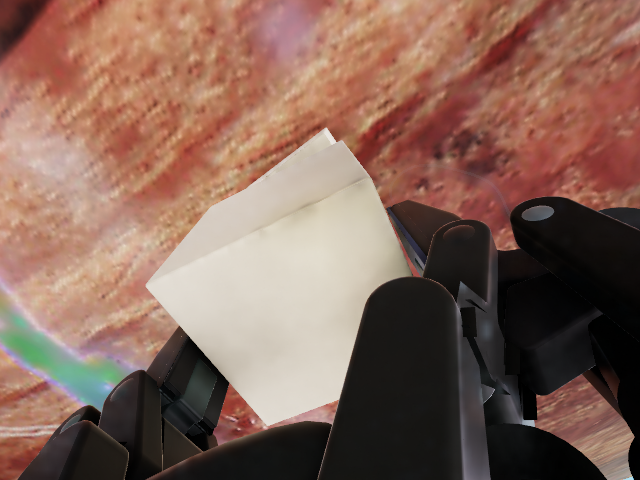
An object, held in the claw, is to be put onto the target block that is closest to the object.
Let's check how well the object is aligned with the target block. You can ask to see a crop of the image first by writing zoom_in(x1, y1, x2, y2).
zoom_in(90, 0, 430, 340)
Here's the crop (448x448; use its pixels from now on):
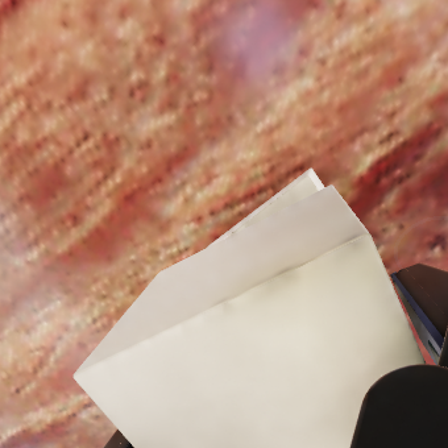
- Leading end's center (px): (287, 309)
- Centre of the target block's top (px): (289, 301)
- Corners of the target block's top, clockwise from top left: (166, 281), (308, 173), (409, 321), (274, 404)
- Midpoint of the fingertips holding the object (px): (287, 350)
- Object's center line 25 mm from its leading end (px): (286, 346)
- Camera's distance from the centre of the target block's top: 14.6 cm
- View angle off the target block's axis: 20 deg
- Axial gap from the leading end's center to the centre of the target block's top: 8.4 mm
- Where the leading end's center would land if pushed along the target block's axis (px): (288, 301)
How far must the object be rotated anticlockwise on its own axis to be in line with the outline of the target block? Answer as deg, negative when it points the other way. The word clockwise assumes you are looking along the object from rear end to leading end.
+10
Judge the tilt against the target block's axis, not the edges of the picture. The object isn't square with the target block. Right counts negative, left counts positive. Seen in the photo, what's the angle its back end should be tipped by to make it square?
4°
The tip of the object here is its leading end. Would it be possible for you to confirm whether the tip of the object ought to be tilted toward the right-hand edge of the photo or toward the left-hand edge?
It ought to be tilted toward the right-hand edge.
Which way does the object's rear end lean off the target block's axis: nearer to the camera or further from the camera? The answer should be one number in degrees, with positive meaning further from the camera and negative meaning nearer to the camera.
+3
